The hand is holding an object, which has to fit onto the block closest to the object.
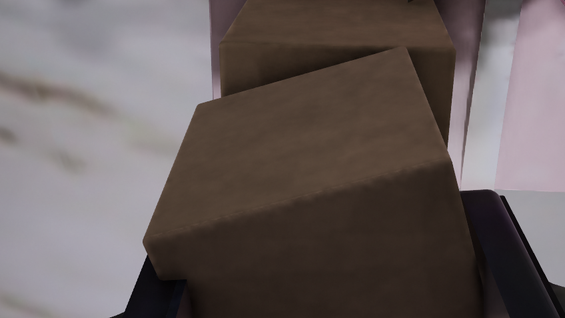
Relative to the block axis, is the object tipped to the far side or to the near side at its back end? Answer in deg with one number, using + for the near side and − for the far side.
-1
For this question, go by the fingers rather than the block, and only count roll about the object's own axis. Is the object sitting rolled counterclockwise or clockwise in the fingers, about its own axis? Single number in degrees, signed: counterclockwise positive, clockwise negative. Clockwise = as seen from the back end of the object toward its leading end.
13
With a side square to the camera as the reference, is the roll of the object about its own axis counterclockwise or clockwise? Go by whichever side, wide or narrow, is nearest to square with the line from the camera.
Counterclockwise
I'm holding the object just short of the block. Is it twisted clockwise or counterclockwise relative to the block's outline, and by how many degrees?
Counterclockwise, 17 degrees.
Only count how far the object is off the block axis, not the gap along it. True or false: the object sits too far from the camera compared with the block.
False
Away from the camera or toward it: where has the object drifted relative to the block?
Toward it
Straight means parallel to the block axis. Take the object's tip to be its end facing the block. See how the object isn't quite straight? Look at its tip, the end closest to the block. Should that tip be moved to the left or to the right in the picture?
Right
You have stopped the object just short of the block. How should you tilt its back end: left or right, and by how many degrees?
Left, 3°
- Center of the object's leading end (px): (334, 183)
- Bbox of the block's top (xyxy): [216, 41, 458, 270]
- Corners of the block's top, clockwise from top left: (216, 41), (458, 47), (438, 270), (225, 262)
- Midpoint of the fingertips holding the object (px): (335, 248)
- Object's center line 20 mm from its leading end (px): (337, 236)
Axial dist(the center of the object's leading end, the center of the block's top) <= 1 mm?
No
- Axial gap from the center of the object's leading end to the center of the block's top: 11.0 mm
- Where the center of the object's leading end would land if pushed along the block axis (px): (335, 159)
